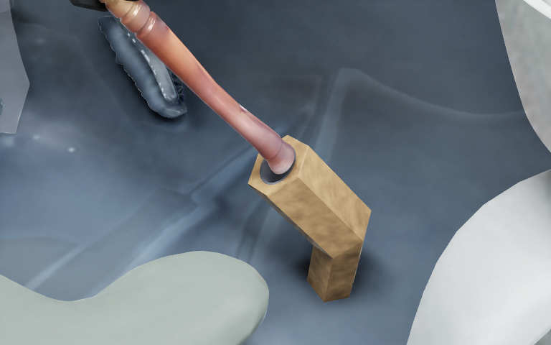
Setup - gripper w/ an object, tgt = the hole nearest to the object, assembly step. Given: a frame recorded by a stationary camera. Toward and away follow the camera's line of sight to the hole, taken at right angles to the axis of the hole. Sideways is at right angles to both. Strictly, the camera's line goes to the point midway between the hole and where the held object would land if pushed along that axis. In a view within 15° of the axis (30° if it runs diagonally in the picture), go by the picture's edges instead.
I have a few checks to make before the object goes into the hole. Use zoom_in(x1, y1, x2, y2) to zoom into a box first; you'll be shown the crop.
zoom_in(190, 60, 340, 210)
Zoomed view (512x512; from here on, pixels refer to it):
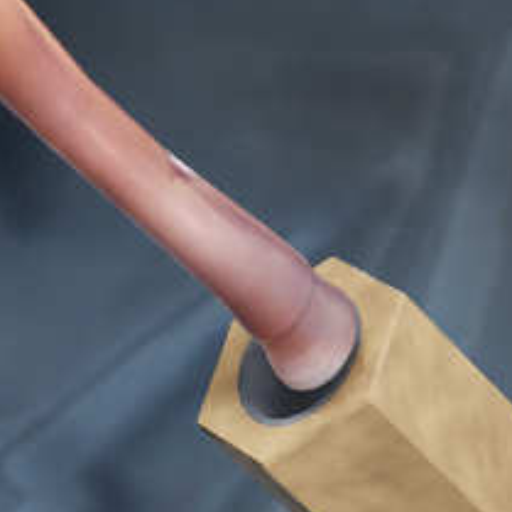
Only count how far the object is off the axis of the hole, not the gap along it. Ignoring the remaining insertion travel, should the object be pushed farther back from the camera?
Yes.
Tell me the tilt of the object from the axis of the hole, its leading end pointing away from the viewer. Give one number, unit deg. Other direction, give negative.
-0.1
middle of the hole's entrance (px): (297, 358)
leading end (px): (323, 348)
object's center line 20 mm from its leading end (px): (198, 226)
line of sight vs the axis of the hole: 53.2°
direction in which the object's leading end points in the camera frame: [0.58, 0.55, 0.60]
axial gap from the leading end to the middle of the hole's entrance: 3 mm
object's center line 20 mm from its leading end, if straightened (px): (198, 225)
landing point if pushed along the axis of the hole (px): (338, 363)
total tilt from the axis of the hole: 0.3°
